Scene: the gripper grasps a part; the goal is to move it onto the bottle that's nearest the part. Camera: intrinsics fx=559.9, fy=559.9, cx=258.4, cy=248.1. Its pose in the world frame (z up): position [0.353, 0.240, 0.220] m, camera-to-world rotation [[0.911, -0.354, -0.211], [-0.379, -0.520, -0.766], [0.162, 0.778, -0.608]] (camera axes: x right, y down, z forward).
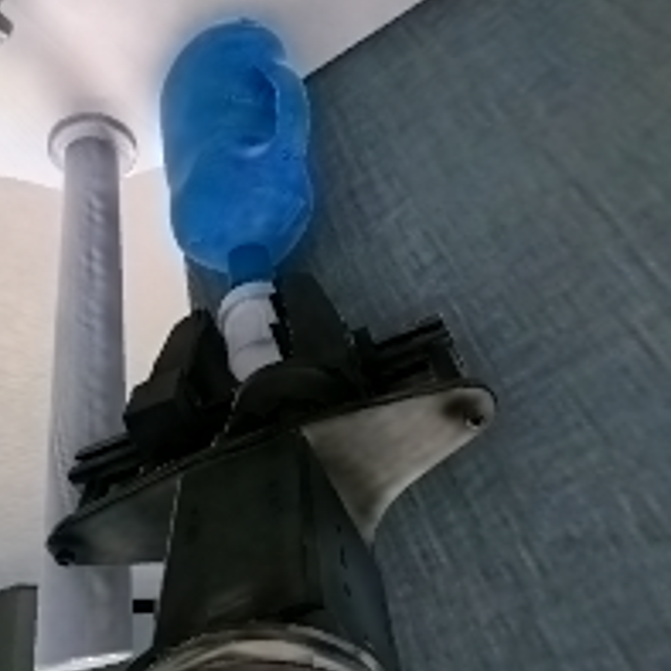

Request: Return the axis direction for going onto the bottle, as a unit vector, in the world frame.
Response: [0.00, 0.00, -1.00]

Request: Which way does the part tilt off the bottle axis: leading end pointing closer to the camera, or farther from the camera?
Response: Farther

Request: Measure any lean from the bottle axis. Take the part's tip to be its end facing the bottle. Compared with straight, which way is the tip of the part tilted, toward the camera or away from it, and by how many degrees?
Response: Away from the camera, 18°

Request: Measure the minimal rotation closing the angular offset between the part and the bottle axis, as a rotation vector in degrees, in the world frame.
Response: [19, -2, 0]

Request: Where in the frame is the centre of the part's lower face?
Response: [259, 311]

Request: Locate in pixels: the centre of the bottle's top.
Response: [254, 287]

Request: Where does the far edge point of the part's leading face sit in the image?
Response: [263, 340]

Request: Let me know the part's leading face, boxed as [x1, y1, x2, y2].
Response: [219, 280, 298, 341]

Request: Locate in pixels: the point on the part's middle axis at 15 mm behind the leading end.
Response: [262, 344]

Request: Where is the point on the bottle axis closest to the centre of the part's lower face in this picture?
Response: [258, 307]

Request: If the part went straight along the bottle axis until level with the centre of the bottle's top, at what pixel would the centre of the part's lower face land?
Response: [255, 291]
